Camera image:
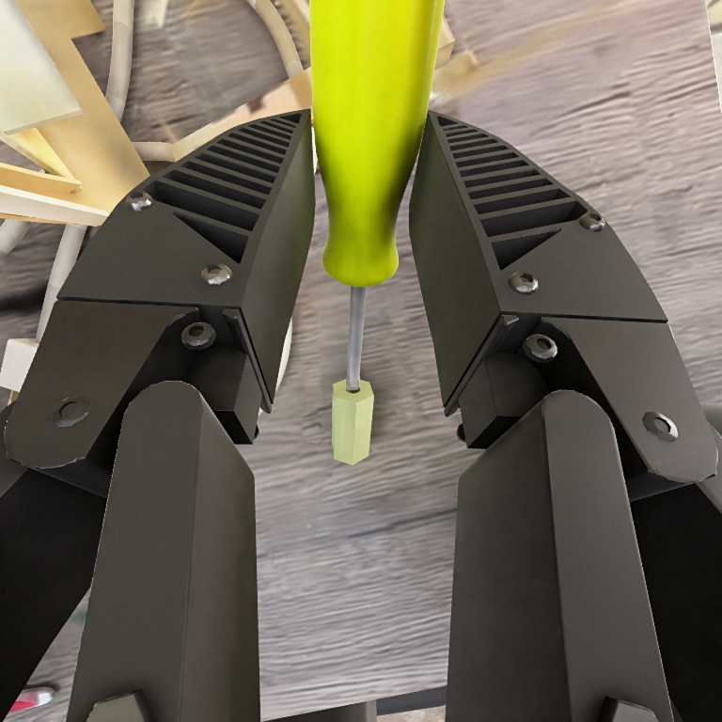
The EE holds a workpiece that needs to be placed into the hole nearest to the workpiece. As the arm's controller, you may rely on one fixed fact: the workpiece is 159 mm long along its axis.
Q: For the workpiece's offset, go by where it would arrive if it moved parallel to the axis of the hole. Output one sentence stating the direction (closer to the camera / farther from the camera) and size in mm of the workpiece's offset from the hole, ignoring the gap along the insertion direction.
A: The workpiece is 1.6 mm closer to the camera.

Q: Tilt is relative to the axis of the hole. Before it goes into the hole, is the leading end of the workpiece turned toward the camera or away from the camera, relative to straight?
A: away
